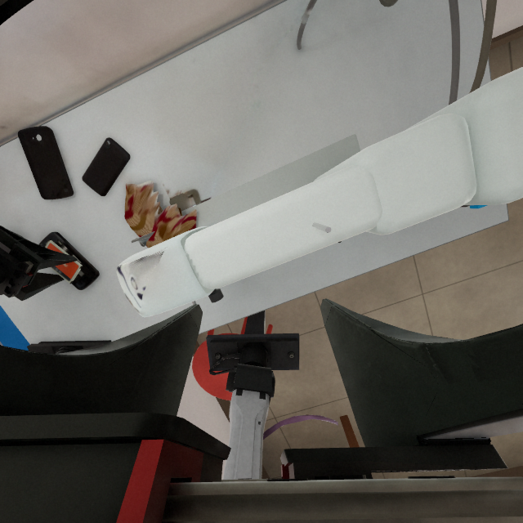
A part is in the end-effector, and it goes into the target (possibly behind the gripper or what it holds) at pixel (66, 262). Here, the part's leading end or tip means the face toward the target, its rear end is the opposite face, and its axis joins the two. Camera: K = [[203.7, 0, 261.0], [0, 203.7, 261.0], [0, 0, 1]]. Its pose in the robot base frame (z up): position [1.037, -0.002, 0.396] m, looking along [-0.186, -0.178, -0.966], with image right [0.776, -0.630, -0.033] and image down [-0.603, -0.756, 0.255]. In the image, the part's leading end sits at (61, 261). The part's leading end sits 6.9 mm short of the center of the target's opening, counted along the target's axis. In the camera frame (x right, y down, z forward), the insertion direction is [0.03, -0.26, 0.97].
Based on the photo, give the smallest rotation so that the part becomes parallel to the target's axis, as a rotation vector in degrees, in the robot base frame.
[5, 1, 0]

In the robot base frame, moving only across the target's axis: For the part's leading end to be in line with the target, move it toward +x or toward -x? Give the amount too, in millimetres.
Hard to tell from this view: somewhere between 2 mm -x and 10 mm +x. I'd look again from closer, or from another side.

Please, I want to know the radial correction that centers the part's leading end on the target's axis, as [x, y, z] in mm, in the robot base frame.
[0.4, -5.5, 0.0]

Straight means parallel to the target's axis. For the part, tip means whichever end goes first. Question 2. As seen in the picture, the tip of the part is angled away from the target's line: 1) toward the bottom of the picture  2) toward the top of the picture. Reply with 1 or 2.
1

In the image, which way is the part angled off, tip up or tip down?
Tip down

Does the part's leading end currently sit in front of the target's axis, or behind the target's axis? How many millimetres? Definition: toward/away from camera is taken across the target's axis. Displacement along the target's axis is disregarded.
Unclear from this view: probably between 6 mm in front and 5 mm behind. A closer look or another angle would help.

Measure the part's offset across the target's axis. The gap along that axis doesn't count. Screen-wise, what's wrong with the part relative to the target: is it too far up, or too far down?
It's too far up on the screen.

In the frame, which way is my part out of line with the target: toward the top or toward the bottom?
top

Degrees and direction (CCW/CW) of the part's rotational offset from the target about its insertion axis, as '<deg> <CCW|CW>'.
10.3 CCW

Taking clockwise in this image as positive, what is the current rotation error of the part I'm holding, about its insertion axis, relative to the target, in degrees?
-10.3°

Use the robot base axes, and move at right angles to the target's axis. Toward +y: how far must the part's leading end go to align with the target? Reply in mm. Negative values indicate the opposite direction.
-5

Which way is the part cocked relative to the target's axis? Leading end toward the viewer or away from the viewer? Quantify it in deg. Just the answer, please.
2.8° toward
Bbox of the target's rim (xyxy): [42, 239, 89, 284]
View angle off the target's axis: 47.6°
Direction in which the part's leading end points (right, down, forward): [0.10, -0.20, 0.98]
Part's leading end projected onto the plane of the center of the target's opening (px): (64, 261)
